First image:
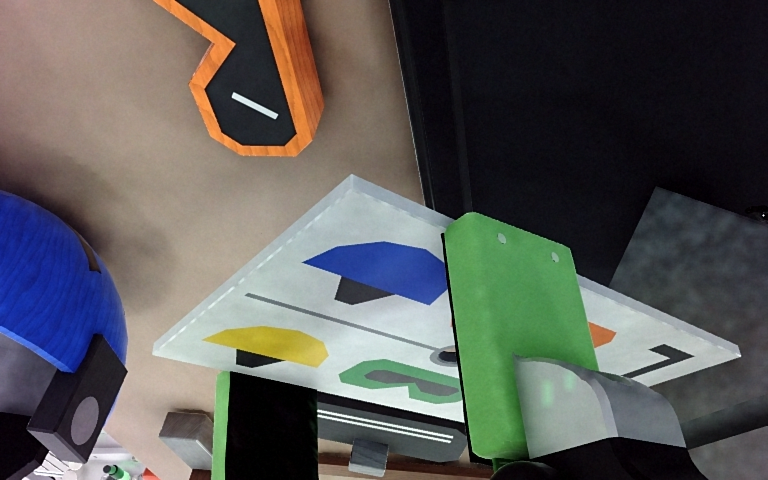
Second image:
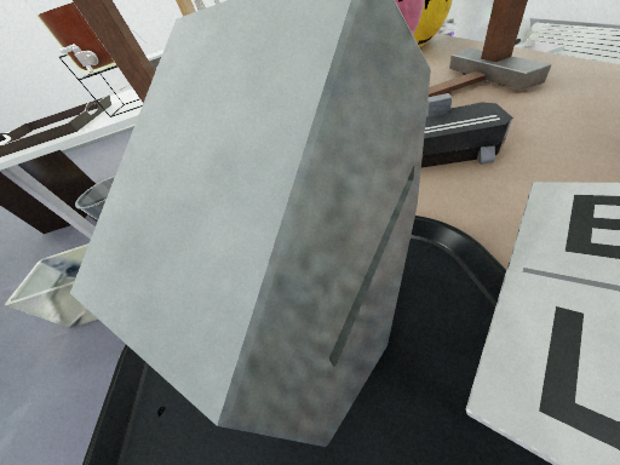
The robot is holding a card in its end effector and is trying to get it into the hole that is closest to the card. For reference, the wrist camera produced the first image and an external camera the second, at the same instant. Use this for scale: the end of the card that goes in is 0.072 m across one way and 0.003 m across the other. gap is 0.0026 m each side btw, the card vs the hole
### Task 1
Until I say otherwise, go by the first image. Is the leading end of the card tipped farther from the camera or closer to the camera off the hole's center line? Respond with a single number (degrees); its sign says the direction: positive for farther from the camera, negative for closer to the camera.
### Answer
14.0
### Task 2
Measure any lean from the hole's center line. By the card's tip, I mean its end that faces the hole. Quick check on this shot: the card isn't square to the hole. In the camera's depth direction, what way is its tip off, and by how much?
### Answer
Away from the camera, 14.0°
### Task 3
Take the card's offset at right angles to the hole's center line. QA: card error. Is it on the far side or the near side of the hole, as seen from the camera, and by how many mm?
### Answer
Far side, 1 mm
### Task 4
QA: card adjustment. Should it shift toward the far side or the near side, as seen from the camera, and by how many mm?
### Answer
Near side, 1 mm
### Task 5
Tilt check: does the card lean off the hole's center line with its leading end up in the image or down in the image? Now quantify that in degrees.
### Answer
Up, 5.6°
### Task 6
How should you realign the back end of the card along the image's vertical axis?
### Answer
Tilt it up
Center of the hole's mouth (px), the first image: [693, 433]
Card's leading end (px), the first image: [607, 394]
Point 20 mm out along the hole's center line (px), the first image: [642, 408]
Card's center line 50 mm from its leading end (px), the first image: [474, 354]
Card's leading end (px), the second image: [507, 270]
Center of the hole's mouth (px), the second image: [383, 243]
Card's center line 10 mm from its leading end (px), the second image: [562, 281]
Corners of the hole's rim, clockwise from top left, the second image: [414, 163], [413, 180], [334, 368], [328, 359]
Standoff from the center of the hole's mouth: 32 mm
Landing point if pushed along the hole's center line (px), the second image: [384, 241]
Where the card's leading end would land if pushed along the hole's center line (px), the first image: [691, 434]
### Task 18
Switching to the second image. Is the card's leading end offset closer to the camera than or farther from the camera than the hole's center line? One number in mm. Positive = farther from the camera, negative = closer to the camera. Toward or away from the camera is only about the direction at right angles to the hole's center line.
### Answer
1
